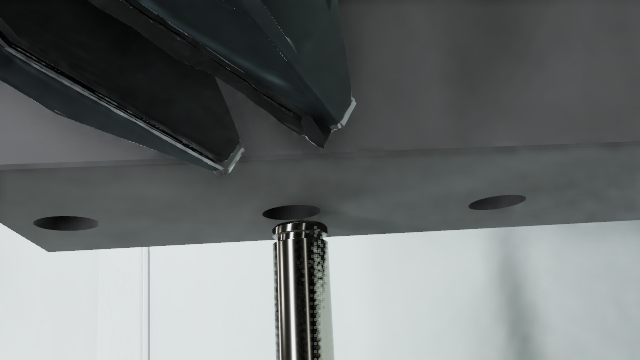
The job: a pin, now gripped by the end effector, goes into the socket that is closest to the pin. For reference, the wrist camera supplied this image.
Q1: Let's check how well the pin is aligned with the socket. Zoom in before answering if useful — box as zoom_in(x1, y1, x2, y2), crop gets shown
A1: zoom_in(190, 130, 420, 360)
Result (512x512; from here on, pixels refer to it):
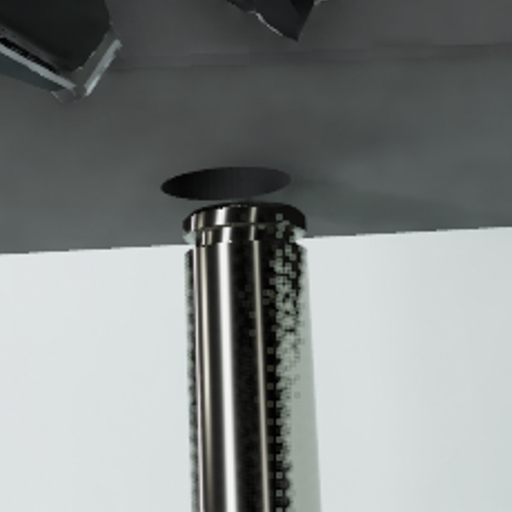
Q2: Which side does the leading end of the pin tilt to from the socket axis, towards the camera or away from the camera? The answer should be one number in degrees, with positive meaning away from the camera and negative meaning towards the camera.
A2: 0.4
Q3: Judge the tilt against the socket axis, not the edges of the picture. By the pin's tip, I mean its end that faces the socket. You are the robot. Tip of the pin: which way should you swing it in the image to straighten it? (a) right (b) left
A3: b
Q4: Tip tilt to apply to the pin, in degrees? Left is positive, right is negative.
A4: +1.6°
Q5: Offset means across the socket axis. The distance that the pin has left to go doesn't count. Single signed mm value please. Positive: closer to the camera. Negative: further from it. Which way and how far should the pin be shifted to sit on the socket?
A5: 1.6
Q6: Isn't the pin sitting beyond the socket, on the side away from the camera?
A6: Yes
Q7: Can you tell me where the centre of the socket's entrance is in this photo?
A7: (226, 184)
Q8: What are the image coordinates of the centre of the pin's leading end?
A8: (244, 214)
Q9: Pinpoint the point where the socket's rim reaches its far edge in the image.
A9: (228, 199)
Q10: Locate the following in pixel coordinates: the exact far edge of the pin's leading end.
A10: (244, 228)
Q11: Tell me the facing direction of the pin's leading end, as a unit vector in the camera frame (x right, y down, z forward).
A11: [-0.05, -0.95, 0.30]
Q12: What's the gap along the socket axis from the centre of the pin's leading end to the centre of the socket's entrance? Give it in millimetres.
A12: 2.8 mm
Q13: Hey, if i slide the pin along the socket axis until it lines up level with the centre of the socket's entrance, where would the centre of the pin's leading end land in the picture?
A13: (242, 187)
